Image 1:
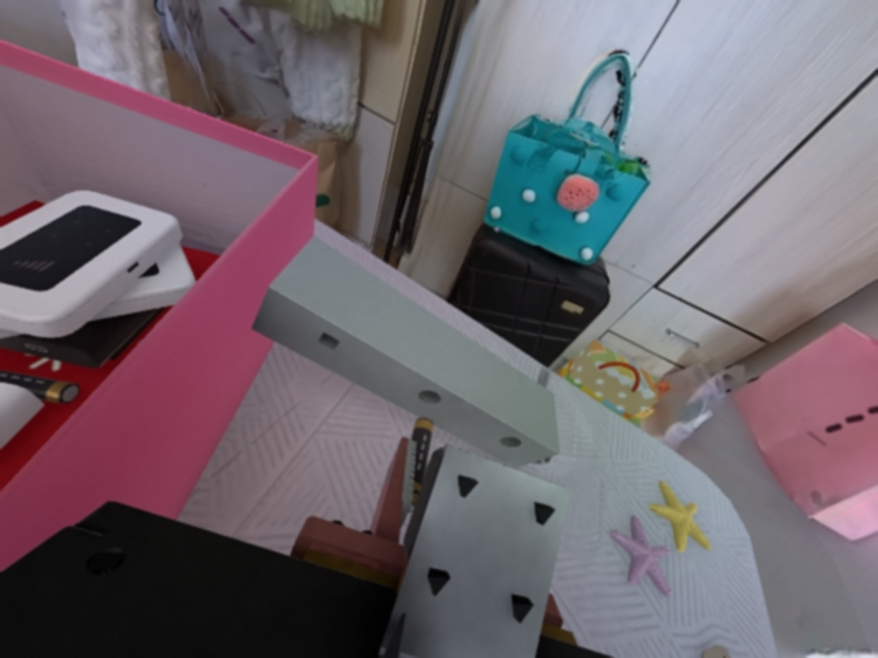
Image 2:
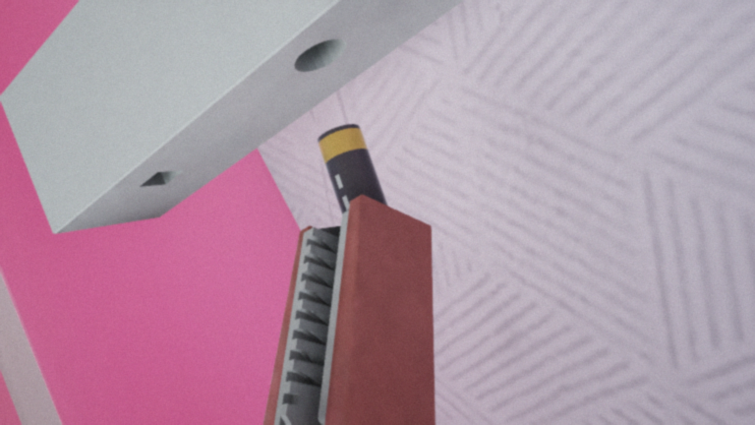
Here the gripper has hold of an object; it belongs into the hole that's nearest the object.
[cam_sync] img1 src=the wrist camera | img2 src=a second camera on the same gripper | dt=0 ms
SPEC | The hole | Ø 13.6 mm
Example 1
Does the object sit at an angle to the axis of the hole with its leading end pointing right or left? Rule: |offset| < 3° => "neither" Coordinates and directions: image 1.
neither
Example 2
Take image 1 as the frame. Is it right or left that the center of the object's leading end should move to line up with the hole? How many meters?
0.000 m
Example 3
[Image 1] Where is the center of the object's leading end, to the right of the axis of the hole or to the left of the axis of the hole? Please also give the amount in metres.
0.000 m
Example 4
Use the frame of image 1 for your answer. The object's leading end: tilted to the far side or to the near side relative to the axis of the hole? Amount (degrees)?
Far side, 7°
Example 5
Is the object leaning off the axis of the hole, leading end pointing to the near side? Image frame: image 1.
No
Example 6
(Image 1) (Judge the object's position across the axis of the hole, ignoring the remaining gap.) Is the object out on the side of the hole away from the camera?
No
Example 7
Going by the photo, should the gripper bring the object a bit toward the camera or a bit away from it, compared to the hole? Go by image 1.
A bit away from the camera, 5 mm.
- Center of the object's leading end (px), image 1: (424, 423)
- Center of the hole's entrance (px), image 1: (429, 397)
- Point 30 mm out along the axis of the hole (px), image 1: (419, 445)
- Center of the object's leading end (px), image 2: (338, 133)
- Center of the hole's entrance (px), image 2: (320, 56)
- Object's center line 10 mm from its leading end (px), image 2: (352, 173)
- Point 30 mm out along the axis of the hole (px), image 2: (373, 168)
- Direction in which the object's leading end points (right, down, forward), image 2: [-0.33, -0.93, 0.16]
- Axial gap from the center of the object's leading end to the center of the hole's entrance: 0.020 m
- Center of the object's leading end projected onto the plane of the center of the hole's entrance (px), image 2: (303, 58)
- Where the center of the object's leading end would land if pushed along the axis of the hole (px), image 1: (431, 392)
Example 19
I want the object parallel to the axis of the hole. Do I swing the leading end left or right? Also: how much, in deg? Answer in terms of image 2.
Left, 5°
